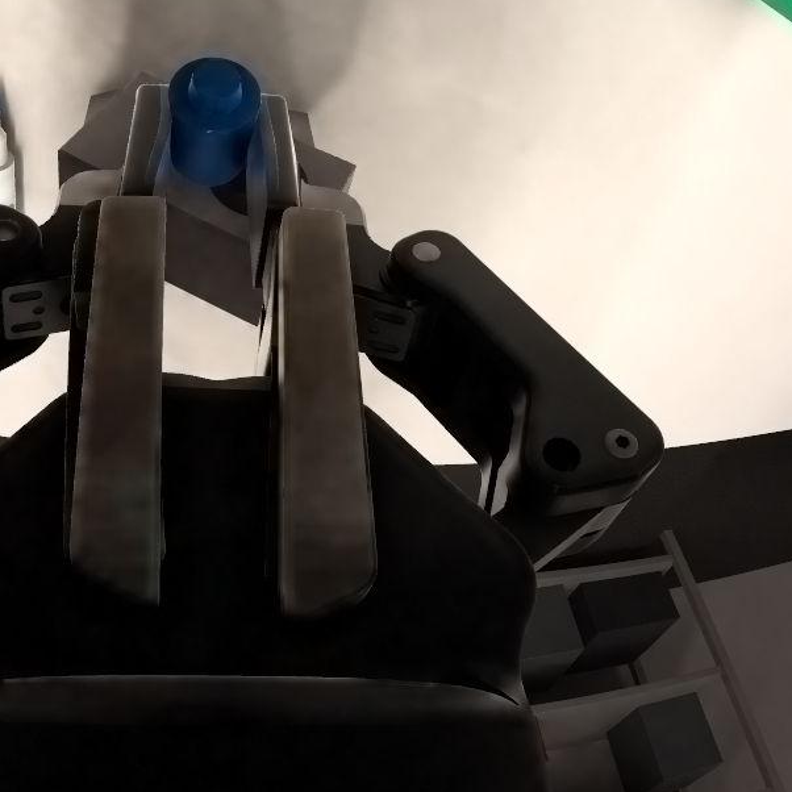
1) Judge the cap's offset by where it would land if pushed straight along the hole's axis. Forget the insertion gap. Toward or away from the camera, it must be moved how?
Away from the camera
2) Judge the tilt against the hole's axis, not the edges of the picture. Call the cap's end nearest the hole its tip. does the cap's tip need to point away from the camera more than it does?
no
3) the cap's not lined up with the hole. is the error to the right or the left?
to the left
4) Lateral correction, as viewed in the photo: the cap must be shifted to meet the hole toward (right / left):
Right
